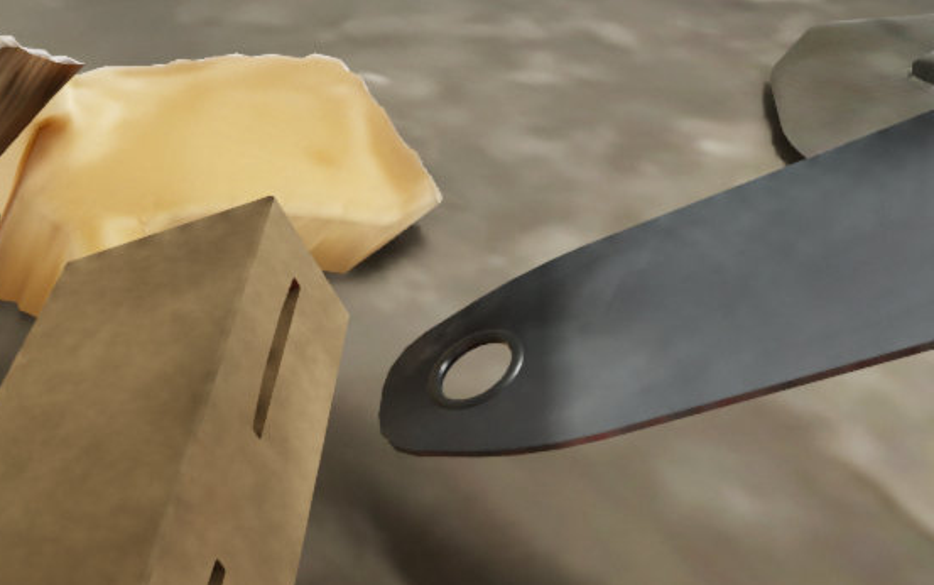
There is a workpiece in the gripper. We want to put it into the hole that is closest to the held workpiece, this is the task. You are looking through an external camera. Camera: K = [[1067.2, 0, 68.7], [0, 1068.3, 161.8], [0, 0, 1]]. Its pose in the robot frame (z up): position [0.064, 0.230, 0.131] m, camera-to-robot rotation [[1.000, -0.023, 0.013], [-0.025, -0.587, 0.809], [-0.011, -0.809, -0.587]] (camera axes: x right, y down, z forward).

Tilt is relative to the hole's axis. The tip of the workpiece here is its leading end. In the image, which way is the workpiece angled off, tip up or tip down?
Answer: Tip down

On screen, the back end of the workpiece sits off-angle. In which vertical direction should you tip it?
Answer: Down

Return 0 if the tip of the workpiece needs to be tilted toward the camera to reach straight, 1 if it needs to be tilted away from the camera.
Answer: 0

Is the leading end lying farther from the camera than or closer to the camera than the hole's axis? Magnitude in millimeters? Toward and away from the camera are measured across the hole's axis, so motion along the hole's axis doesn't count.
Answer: 10.2 mm farther

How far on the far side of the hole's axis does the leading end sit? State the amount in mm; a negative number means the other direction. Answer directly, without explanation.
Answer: +10.2

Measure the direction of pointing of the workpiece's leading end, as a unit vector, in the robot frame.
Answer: [-0.69, 0.25, -0.68]

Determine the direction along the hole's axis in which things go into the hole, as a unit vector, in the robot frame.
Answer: [-0.77, 0.29, -0.57]

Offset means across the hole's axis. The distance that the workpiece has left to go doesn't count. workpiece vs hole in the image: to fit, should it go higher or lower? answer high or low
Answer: high

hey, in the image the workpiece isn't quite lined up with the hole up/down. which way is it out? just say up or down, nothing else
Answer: down

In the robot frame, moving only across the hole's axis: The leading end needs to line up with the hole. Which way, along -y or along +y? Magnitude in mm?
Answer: 0.3 mm -y

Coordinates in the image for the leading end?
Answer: [382, 403]

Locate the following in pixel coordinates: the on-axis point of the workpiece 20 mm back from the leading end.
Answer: [563, 342]

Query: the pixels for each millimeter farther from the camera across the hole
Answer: 4.5

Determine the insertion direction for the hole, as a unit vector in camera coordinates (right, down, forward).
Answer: [-0.77, 0.31, 0.56]

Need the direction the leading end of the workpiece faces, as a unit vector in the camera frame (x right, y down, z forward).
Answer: [-0.68, 0.42, 0.59]

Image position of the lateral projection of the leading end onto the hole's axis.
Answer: [323, 339]

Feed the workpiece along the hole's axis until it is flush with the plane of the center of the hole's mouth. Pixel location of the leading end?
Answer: [336, 412]
